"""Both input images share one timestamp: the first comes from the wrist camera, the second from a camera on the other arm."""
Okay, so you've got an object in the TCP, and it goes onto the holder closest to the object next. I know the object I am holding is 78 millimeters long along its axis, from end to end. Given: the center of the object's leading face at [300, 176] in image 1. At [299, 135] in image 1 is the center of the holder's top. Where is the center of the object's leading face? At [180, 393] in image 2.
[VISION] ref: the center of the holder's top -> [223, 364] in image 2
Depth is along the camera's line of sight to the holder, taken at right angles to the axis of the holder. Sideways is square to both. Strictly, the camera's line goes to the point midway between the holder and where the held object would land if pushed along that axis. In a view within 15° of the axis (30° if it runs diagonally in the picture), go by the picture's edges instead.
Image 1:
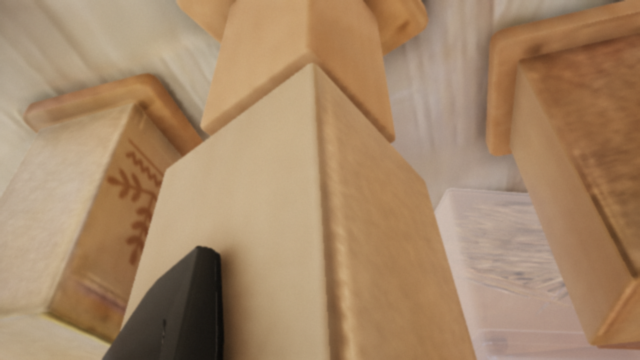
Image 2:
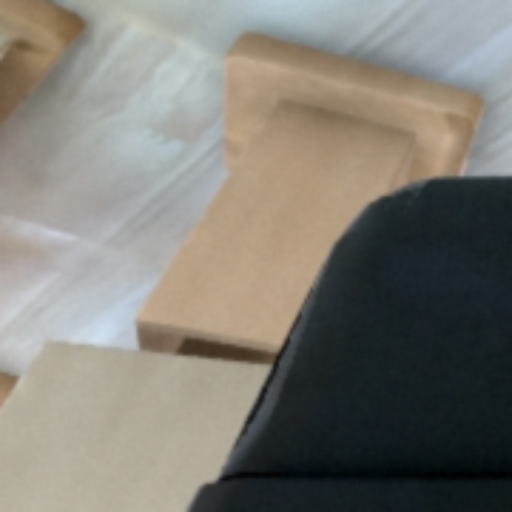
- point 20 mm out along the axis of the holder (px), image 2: [161, 476]
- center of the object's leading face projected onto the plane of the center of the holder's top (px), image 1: [300, 161]
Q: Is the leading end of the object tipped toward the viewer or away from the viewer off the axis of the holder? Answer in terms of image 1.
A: away
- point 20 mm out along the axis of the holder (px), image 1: [296, 209]
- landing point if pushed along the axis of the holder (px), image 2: [193, 370]
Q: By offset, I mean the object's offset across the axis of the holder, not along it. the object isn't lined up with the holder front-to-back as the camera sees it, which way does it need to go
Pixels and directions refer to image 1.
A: forward, toward the camera
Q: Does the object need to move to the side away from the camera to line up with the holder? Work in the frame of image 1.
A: No
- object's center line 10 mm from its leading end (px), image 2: [152, 449]
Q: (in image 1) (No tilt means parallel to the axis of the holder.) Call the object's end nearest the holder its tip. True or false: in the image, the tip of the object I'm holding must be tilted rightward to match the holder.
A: True
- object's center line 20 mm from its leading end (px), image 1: [301, 250]
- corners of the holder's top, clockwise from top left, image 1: [196, 128], [308, 45], [399, 141], [293, 196]
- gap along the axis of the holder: 0.45 cm
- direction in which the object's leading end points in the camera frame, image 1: [-0.05, -0.73, 0.68]
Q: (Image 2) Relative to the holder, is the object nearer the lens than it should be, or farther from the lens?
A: Farther
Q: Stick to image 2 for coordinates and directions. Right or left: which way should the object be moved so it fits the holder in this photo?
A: right
